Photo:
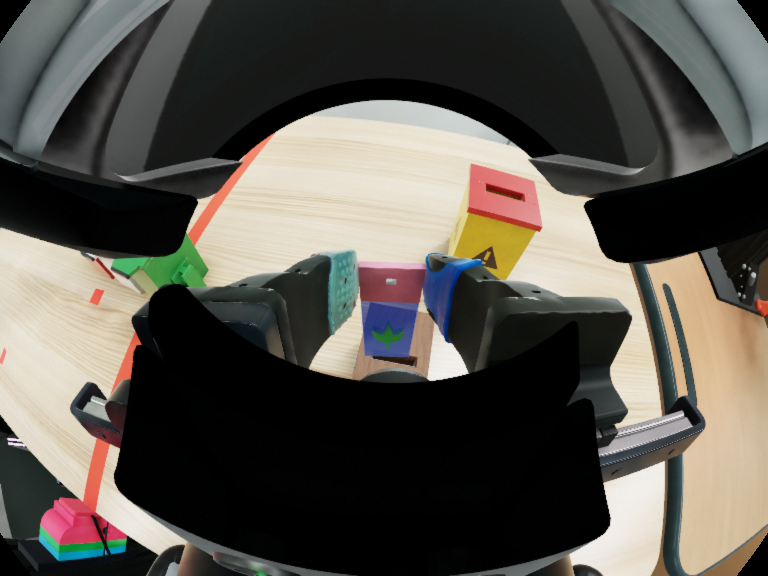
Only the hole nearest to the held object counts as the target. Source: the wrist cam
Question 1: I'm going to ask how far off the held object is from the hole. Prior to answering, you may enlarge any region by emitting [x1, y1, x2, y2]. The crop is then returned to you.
[320, 250, 510, 440]
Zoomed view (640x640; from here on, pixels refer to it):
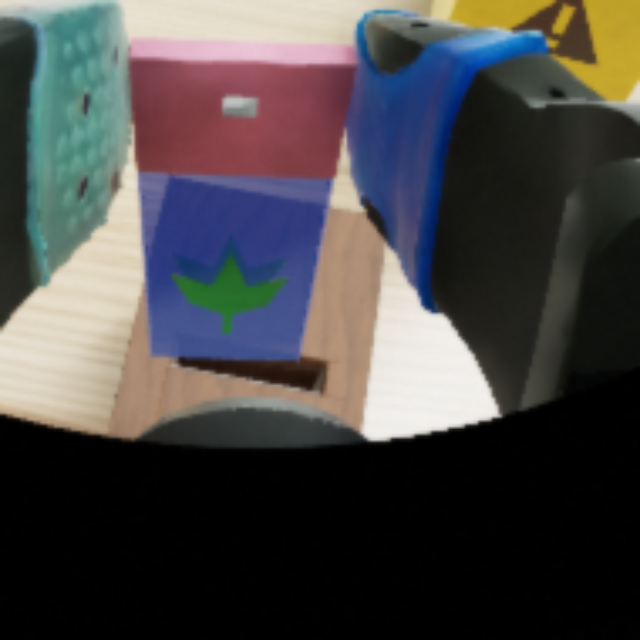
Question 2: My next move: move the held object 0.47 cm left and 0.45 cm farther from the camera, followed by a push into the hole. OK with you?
Not yet. That move goes the wrong way. Swing the held object's rear end 3° right and 6° closer to the camera, pivoting on its leading end. Roll it 9° clockwise, as seen from its rear end. Move the held object 0.47 cm right and 0.45 cm farther from the camera. Then push it straight in.
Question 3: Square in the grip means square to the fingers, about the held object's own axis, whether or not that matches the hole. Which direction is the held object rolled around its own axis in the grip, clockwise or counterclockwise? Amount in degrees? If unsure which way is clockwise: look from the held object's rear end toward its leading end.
0°
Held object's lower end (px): [225, 351]
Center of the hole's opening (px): [249, 364]
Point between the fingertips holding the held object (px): [241, 35]
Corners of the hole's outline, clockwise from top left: [176, 333], [327, 362], [322, 393], [169, 365]
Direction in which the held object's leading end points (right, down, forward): [-0.02, 0.62, 0.78]
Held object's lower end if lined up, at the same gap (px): [256, 333]
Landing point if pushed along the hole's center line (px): [219, 380]
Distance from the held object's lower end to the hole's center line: 0.65 cm
